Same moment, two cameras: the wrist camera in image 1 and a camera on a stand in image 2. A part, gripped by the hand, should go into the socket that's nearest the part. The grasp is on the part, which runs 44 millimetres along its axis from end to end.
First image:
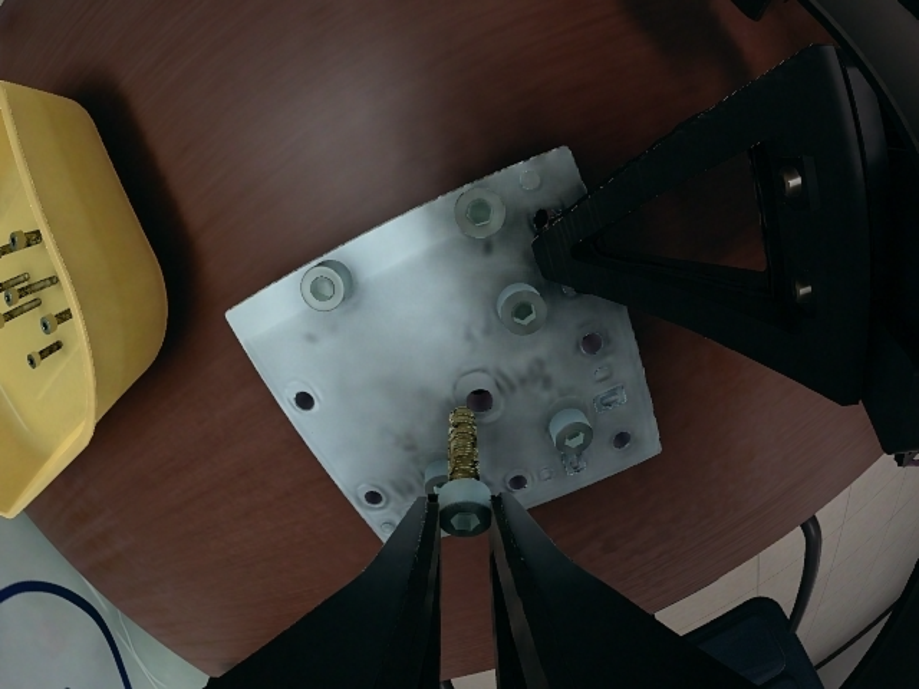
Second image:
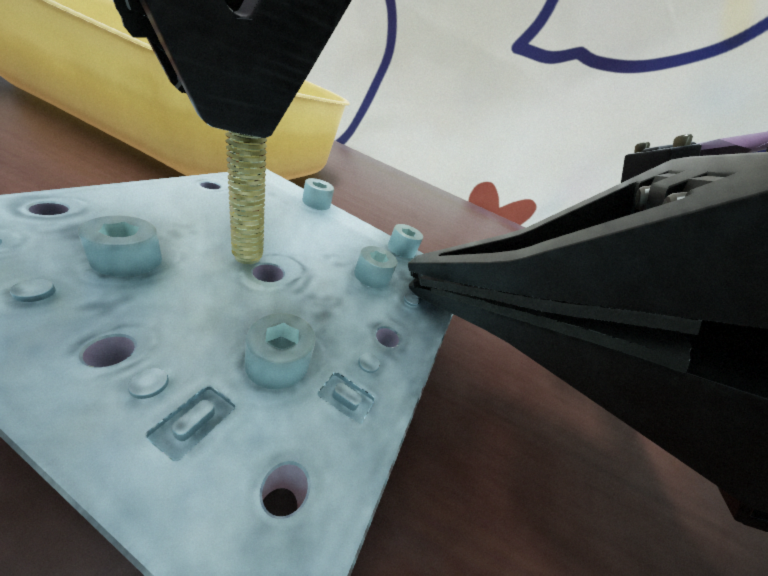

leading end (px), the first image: [462, 414]
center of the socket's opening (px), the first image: [479, 401]
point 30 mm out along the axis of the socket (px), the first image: [487, 461]
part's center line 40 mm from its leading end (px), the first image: [465, 509]
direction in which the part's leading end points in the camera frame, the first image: [-0.01, -0.40, 0.92]
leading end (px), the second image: [248, 258]
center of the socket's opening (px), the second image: [268, 272]
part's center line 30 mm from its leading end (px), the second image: [247, 144]
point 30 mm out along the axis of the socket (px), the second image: [278, 164]
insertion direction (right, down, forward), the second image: [-0.32, 0.75, 0.57]
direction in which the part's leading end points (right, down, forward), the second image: [-0.29, 0.75, 0.59]
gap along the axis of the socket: 1.6 mm
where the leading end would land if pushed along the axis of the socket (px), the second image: [248, 263]
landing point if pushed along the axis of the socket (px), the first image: [462, 411]

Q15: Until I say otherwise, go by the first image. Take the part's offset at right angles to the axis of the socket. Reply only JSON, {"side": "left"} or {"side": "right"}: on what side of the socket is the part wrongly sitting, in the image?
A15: {"side": "left"}

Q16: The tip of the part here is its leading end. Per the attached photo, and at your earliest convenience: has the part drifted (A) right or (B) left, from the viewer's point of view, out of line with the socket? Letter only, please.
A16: B

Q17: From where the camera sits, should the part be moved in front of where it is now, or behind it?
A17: in front

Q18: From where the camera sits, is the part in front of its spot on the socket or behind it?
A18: behind

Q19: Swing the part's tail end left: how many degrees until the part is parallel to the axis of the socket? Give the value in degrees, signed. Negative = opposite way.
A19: -1

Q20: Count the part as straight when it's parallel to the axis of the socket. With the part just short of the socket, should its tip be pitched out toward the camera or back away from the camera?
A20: Back away from the camera

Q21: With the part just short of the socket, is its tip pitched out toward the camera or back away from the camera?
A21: Out toward the camera
